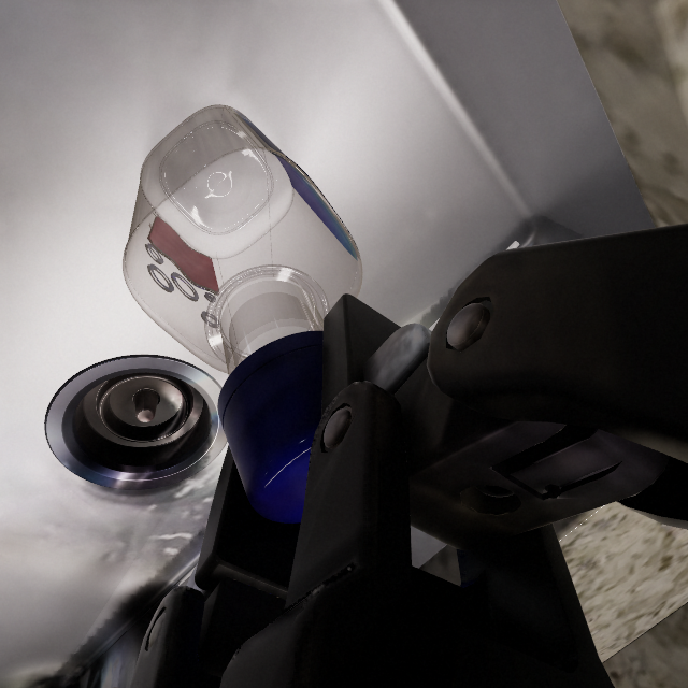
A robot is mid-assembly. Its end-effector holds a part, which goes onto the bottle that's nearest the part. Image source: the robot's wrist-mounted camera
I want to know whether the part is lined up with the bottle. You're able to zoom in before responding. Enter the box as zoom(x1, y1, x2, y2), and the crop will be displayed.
zoom(120, 240, 400, 520)
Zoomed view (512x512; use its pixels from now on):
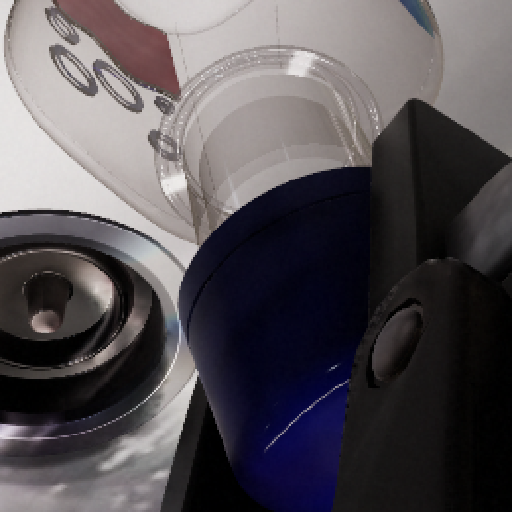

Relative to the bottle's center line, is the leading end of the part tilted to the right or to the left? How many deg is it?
5° left

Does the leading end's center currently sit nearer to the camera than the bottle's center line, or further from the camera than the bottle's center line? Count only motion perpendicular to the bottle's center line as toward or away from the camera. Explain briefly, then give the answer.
Leading end at (318, 272), bottle at (303, 235)
Gap along the axis ≈ 10.7 mm
Pushed straight on, it lands at (299, 220)
Its miss has a component of 15.5 px nearer to the camera
Scale that way ≈ 6.67 px/mm
Offset = 15.5 / 6.67 = 2.3 mm
So: Nearer

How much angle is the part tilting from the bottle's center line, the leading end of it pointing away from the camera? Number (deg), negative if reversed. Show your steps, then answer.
If it were straight, the part would be seen about 39° from end-on
It's seen about 53° from end-on
Its rear end leans 53 - 39 = 14° further from the camera, so its leading end points nearer to the camera
So: -14

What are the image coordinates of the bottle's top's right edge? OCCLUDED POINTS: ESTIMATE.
(401, 199)

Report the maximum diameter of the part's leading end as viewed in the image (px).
286

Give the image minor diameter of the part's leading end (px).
172

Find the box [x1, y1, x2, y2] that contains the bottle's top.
[199, 145, 401, 315]

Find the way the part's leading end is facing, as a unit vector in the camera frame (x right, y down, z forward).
[-0.42, -0.65, 0.63]

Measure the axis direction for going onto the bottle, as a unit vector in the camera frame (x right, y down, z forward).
[-0.30, -0.51, 0.80]
